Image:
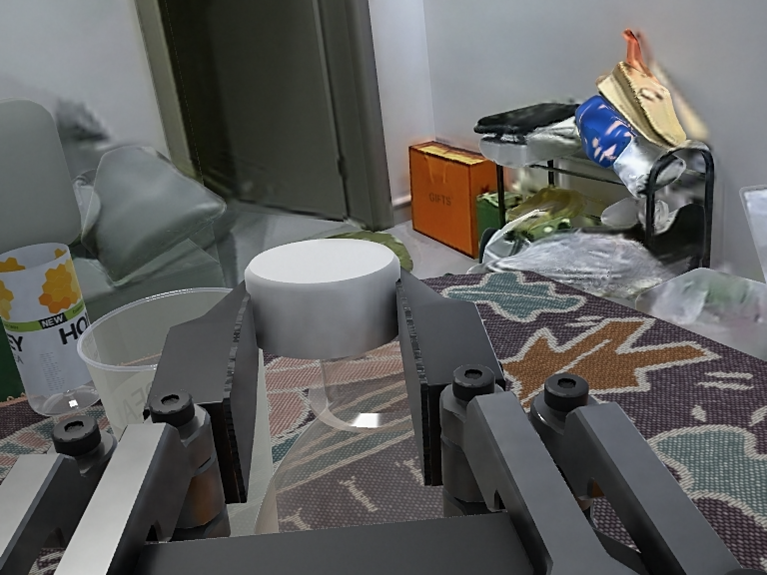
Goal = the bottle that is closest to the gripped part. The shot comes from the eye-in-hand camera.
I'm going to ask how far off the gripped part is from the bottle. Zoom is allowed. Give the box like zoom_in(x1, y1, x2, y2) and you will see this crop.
zoom_in(120, 125, 570, 575)
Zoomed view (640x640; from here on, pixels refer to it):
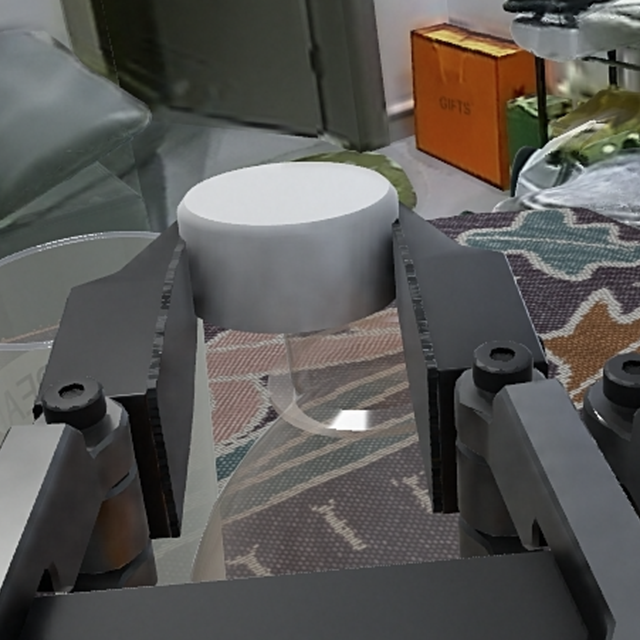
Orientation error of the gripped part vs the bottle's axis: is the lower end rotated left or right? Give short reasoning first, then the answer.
Lower end at (295, 288)
10 mm back along its center line: (289, 226)
If it were straight, that would be at (285, 227)
The difference has a component of 4.5 px right
At about 6.78 px/mm, that's 4.5 / 6.78 = 0.7 mm
Its tail end leans asin(0.7 / 10) = 4° that way, so its lower end points left
Final answer: Left
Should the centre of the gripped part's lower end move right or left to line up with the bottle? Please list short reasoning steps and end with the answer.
Lower end at (295, 288), bottle at (378, 363)
Gap along the axis ≈ 20.2 mm
Pushed straight on, it lands at (313, 403)
Its miss has a component of 70.0 px left
Scale that way ≈ 6.19 px/mm
Offset = 70.0 / 6.19 = 11.3 mm
Final answer: Right
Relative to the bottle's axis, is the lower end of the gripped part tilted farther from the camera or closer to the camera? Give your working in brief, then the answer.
If it were straight, the gripped part would be seen about 65° from end-on
It's seen about 68° from end-on
Its tail end leans 68 - 65 = 3° farther from the camera, so its lower end points closer to the camera
Final answer: Closer
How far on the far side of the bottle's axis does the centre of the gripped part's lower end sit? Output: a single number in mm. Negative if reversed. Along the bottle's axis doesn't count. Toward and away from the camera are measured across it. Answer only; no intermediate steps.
-9.5
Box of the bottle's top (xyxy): [267, 312, 489, 424]
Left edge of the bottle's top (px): (267, 379)
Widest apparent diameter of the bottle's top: 223 px
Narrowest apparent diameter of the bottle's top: 110 px
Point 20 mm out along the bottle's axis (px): (363, 253)
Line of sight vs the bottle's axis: 61 degrees
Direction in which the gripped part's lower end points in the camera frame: [0.05, 0.94, 0.34]
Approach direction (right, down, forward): [0.11, 0.91, 0.39]
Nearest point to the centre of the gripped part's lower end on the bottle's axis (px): (363, 253)
